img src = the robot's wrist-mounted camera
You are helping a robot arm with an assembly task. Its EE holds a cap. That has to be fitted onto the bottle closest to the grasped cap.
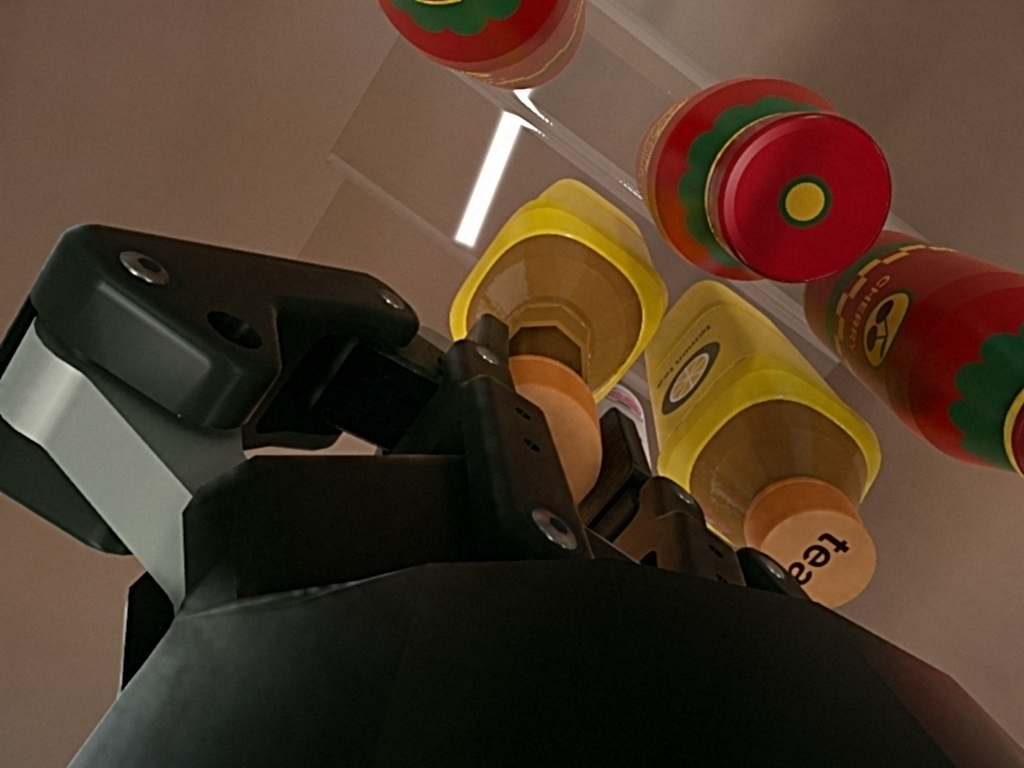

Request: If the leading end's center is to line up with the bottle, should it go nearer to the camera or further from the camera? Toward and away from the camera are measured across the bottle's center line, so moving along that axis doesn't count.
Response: Nearer
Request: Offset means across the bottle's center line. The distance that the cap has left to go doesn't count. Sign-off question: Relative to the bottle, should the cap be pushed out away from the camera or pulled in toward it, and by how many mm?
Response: In toward the camera, 3.7 mm
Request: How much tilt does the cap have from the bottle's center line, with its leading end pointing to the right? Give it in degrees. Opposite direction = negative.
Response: -4
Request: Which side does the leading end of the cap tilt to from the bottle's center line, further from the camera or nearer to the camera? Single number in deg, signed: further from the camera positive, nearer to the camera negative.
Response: 1
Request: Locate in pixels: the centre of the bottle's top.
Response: [540, 365]
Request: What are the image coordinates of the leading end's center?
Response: [528, 420]
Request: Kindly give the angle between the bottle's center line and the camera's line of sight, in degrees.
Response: 17 deg
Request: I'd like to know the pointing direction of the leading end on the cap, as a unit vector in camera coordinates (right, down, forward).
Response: [0.04, -0.31, 0.95]
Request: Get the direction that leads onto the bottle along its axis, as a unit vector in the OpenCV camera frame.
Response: [0.12, -0.31, 0.94]
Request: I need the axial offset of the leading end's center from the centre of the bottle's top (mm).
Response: 30.5 mm
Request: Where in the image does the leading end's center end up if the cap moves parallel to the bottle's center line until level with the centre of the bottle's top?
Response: [539, 379]
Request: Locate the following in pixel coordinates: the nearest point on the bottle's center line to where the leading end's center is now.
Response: [529, 404]
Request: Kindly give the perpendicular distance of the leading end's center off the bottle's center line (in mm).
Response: 3.7 mm
